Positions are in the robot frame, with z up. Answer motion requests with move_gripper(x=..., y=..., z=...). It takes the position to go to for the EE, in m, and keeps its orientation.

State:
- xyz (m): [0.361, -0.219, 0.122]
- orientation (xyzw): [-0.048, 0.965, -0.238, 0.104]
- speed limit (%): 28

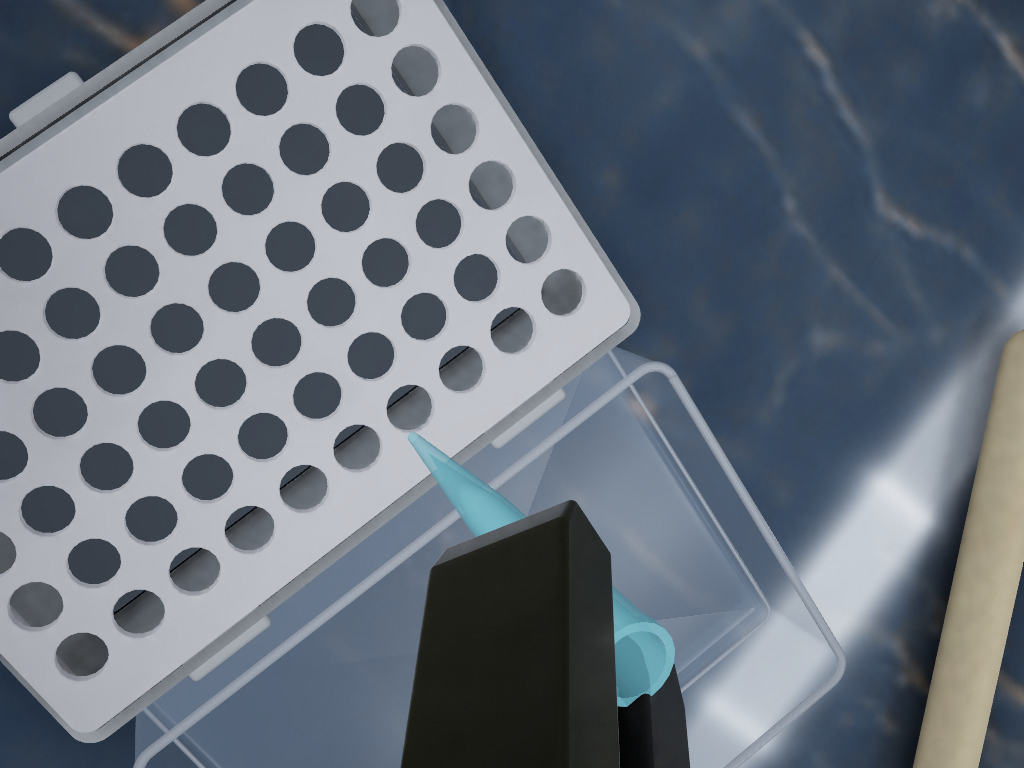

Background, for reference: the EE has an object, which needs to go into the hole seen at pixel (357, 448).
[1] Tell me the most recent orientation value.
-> [-0.048, 0.965, -0.238, 0.104]

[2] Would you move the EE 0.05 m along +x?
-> move_gripper(x=0.411, y=-0.219, z=0.122)
